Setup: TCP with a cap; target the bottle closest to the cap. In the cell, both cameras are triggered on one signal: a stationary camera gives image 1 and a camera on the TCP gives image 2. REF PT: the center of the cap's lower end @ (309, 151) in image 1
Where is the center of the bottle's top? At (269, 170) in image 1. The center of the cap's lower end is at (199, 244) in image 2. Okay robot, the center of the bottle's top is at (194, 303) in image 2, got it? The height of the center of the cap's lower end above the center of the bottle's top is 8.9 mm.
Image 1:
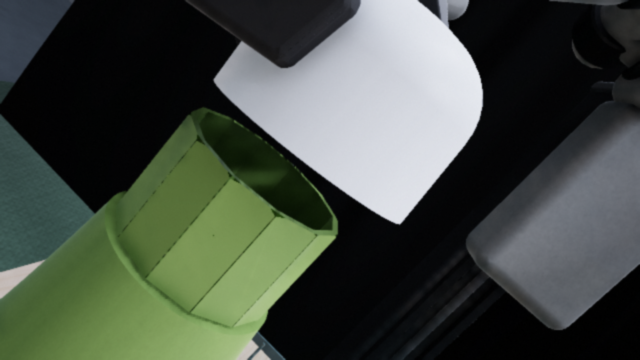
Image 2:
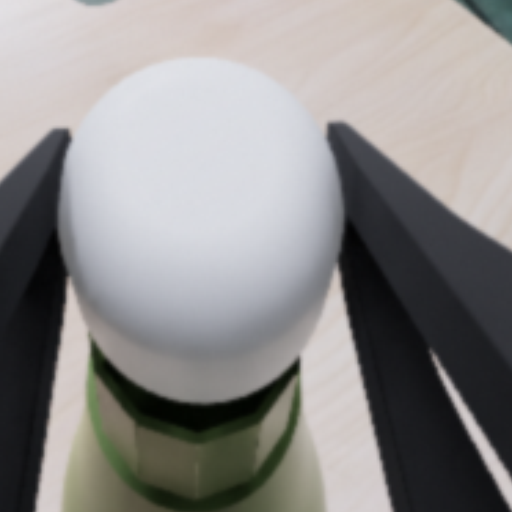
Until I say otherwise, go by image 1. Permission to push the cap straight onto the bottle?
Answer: No. Swing the cap's rear end 4° to the right and 5° nearer to the camera, pivoting on its bottom. Move the cap 3.4 mm to the left and 4.2 mm further from the camera. Then slide it straight on.
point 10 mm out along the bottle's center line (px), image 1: (301, 132)
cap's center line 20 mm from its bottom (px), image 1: (374, 64)
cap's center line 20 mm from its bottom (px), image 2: (200, 188)
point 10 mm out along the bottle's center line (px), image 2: (195, 273)
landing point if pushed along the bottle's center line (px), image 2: (198, 270)
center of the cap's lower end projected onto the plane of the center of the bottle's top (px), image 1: (279, 185)

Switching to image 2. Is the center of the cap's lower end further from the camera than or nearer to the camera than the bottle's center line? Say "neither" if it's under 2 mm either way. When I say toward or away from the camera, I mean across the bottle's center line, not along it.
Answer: further

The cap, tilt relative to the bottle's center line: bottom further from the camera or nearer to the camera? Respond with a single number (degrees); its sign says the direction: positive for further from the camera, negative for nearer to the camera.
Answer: +6

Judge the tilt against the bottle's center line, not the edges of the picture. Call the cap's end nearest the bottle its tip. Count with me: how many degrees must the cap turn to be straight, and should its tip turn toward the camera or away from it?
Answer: 6 degrees, toward the camera.

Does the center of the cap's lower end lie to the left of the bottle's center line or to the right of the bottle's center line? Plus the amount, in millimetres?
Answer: right, 0.6 mm
